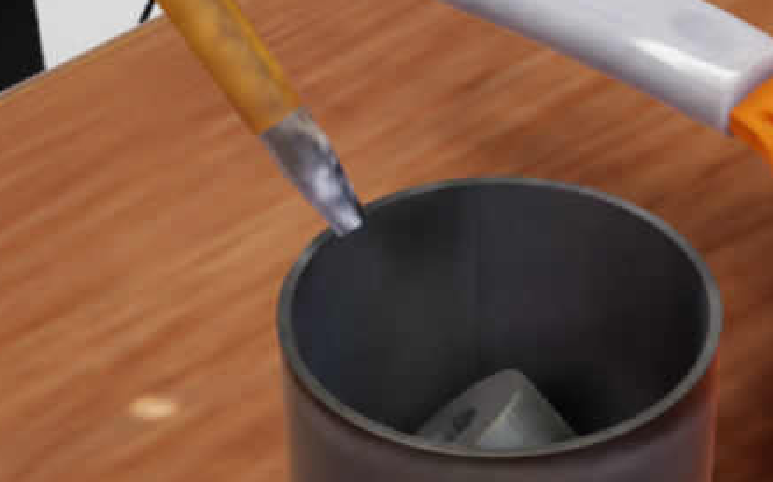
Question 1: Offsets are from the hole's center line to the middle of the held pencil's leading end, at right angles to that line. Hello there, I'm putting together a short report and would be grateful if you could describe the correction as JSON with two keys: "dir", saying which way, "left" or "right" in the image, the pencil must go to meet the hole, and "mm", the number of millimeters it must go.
{"dir": "left", "mm": 6.4}
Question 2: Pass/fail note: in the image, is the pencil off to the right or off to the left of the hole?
Off to the right
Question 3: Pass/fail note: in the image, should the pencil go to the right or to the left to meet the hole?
To the left
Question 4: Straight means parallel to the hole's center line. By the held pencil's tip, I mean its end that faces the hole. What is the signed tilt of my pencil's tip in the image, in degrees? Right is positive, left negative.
-7°
